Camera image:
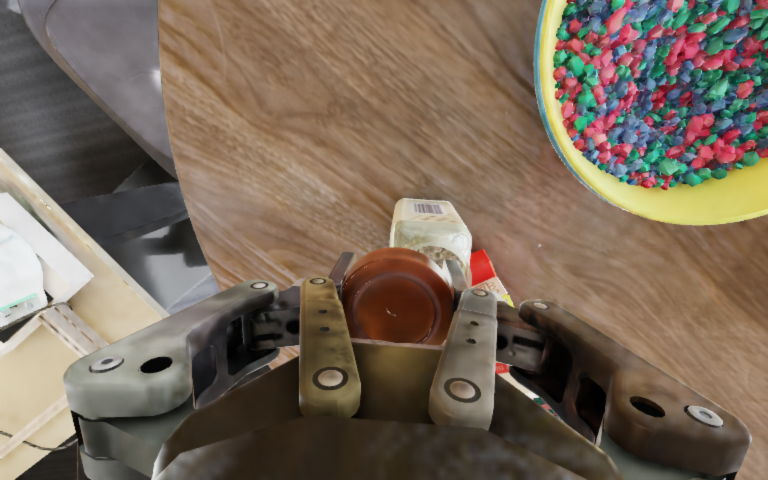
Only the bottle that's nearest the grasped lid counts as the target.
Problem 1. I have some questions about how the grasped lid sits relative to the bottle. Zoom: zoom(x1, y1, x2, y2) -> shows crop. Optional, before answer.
zoom(300, 160, 520, 380)
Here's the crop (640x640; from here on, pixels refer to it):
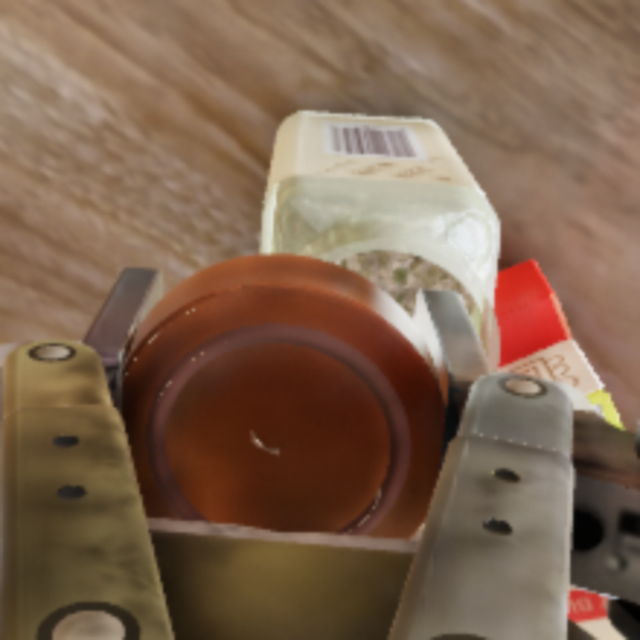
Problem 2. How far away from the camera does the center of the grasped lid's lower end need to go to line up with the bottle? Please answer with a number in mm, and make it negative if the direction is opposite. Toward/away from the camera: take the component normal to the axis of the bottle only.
3
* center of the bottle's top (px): (381, 351)
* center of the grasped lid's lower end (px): (279, 404)
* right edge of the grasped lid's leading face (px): (442, 398)
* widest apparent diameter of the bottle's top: 237 px
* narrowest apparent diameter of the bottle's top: 217 px
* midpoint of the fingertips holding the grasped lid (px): (285, 336)
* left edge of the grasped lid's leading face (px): (120, 410)
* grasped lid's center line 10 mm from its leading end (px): (278, 439)
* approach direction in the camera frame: [0.07, -0.28, 0.96]
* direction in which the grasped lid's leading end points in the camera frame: [0.05, -0.29, 0.95]
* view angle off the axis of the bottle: 23°
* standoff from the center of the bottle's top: 24 mm
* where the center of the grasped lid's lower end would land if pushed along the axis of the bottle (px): (284, 338)
